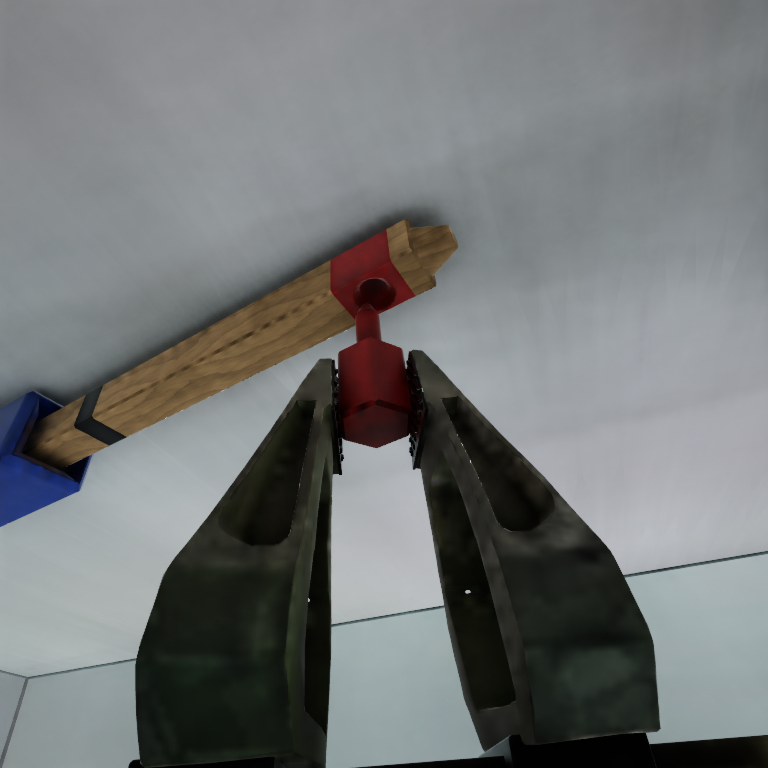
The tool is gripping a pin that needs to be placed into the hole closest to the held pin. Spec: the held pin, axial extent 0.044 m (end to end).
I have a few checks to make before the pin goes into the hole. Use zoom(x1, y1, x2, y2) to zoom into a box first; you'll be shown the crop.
zoom(280, 240, 440, 400)
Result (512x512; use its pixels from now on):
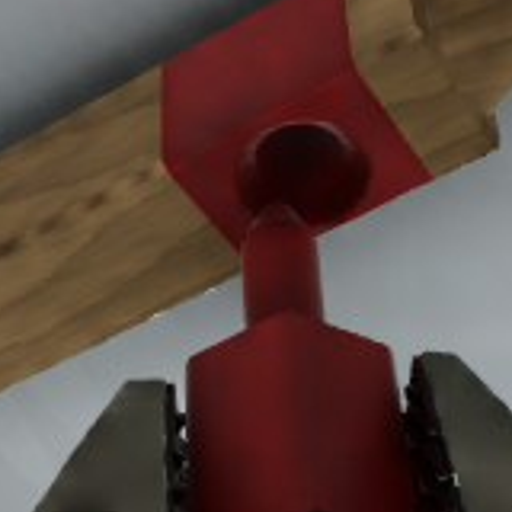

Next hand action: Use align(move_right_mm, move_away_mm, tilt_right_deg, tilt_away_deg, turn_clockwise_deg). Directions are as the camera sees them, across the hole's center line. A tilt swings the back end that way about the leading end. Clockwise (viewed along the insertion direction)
align(2.6, -2.2, 0, 1, 0)
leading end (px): x=276, y=214
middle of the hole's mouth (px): x=301, y=175
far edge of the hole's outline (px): x=304, y=223
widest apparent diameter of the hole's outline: 125 px
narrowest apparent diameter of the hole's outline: 97 px
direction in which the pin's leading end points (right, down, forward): [-0.07, -0.75, 0.66]
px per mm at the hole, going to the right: 10.9
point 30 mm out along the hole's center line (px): x=322, y=417
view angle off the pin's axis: 40°
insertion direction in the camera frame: [-0.07, -0.76, 0.65]
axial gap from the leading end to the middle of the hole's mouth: 2.5 mm
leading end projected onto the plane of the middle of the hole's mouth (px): x=275, y=196
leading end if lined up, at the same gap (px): x=303, y=193
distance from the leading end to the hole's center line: 3.4 mm
